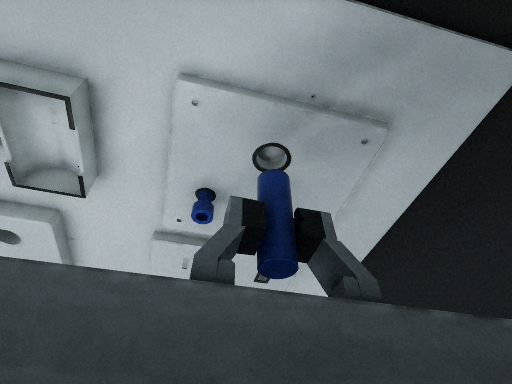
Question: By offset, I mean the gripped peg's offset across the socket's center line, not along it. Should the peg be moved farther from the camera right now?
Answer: Yes

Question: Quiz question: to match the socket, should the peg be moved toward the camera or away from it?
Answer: Away from it

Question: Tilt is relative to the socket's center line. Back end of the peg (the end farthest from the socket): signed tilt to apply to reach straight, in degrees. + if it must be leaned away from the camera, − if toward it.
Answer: -3°
